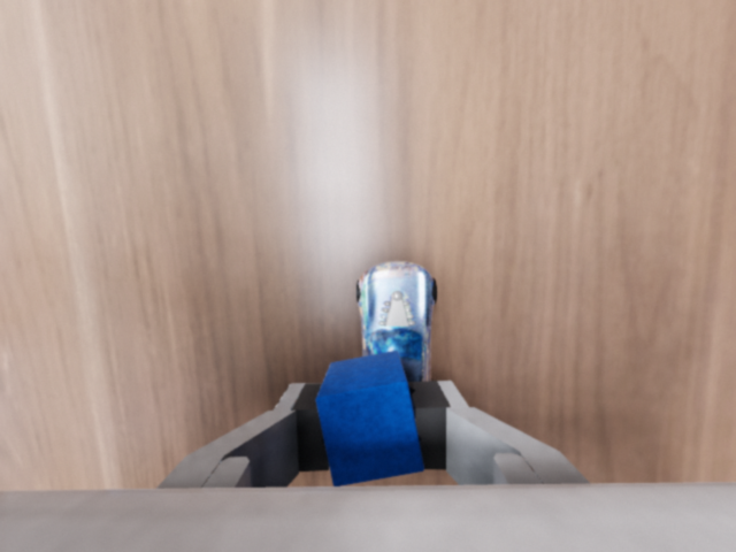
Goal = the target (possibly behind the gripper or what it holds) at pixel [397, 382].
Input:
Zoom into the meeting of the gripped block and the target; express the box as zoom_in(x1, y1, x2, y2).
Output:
zoom_in(280, 290, 450, 460)
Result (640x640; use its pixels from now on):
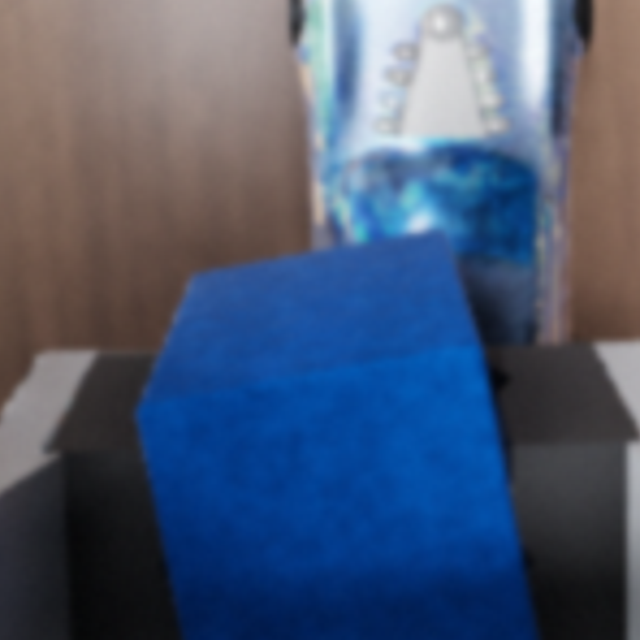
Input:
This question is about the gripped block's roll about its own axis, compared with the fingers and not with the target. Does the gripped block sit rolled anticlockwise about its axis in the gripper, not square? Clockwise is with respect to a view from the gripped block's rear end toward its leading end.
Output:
yes
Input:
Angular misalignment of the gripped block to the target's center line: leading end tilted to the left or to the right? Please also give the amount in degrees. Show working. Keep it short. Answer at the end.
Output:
Leading end at (341, 373)
20 mm back along its center line: (341, 504)
If it were straight, that would be at (326, 521)
The difference has a component of 15.2 px to the right
At about 13.2 px/mm, that's 15.2 / 13.2 = 1.2 mm
Its rear end leans asin(1.2 / 20) = 3° that way, so its leading end points to the left
Answer: 3° left
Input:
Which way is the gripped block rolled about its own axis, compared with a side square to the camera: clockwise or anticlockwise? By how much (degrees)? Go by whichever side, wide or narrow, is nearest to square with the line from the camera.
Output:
11° anticlockwise
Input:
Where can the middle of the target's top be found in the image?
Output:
(445, 348)
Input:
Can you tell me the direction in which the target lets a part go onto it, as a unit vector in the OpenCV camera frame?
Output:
[0.07, -0.11, 0.99]
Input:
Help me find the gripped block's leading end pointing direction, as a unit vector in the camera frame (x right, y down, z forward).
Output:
[0.01, -0.04, 1.00]
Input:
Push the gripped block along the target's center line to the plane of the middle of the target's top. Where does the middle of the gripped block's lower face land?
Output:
(346, 330)
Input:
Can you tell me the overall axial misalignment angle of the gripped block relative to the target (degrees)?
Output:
5
